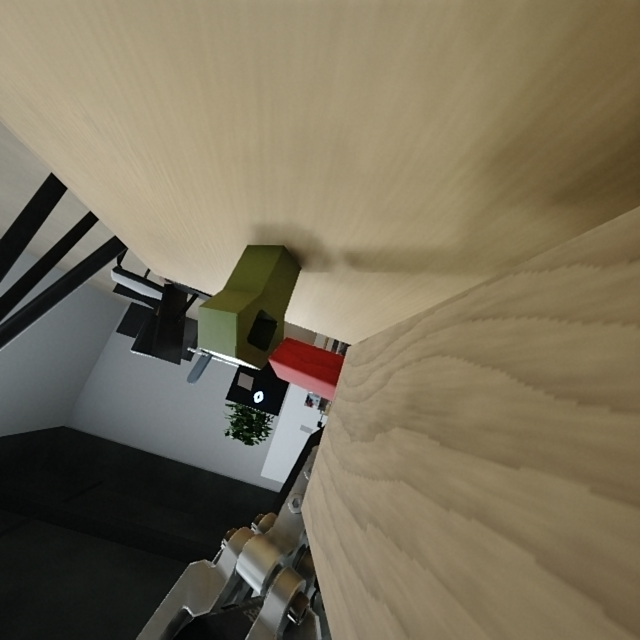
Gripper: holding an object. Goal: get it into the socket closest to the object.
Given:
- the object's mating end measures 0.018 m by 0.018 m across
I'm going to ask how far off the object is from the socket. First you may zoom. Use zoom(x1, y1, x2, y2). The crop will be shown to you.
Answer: zoom(220, 290, 350, 420)
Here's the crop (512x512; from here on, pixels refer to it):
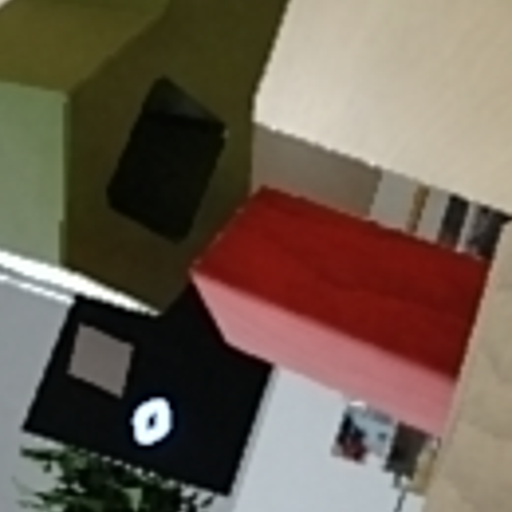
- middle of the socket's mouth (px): (170, 162)
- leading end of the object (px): (241, 261)
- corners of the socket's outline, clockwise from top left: (157, 70), (230, 127), (182, 248), (101, 202)
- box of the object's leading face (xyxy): [181, 176, 294, 345]
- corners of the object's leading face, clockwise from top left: (259, 176), (294, 255), (224, 345), (181, 268)
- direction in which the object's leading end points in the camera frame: [-0.83, -0.23, 0.51]
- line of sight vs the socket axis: 51 degrees
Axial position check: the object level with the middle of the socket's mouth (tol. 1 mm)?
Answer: no
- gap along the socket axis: 11.9 mm
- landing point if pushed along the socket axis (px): (178, 244)
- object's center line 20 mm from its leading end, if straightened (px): (359, 292)
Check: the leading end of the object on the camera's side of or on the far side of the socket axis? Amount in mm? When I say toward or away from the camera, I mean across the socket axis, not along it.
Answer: 6.6 mm to the far side
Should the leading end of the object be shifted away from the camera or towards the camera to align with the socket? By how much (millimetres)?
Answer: 6.6 mm towards
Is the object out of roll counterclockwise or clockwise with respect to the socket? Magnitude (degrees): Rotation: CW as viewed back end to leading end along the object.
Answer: 22 degrees clockwise
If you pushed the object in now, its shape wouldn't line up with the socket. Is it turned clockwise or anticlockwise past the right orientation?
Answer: It's turned clockwise past it.
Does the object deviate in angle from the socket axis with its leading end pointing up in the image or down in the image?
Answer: up
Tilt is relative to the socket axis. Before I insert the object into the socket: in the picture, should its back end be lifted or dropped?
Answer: Lifted
